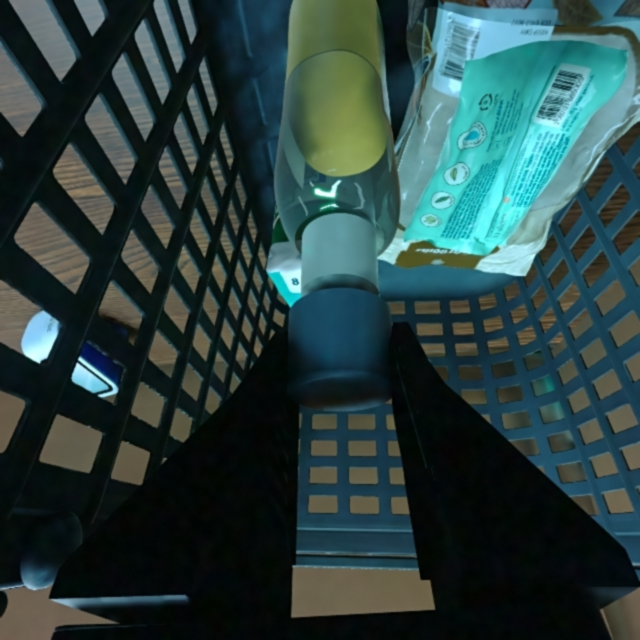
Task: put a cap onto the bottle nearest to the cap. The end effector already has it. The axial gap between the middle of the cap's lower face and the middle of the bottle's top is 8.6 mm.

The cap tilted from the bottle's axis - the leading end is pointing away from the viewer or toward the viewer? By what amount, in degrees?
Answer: away, 1°
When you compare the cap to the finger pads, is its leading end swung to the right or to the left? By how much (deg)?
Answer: right, 1°
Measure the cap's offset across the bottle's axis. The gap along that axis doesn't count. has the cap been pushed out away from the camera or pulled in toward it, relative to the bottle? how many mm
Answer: pulled in toward the camera, 3.2 mm
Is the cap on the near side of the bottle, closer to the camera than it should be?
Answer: Yes
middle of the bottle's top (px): [339, 298]
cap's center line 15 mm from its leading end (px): [340, 359]
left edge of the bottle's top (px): [300, 299]
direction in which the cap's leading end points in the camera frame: [0.00, -0.87, 0.50]
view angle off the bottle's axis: 58°
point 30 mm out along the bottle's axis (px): [340, 384]
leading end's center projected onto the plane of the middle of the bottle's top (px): [339, 293]
